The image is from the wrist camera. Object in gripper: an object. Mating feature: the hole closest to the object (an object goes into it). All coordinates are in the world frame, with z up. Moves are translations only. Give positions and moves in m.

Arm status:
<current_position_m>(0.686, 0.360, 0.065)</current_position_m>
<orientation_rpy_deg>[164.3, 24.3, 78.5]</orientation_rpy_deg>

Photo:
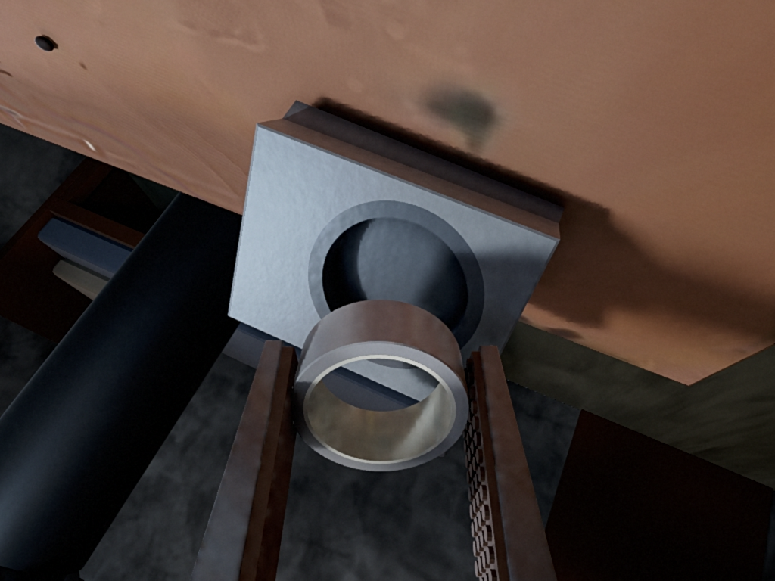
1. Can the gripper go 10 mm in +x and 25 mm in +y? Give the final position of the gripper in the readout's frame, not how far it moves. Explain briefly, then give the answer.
Now at (0.686, 0.360, 0.065)
Move by (0.010, 0.025, 0.000)
x: 0.686 + 0.010 = 0.696
y: 0.360 + 0.025 = 0.385
z: 0.065 + 0.000 = 0.065
Answer: (0.696, 0.385, 0.065)
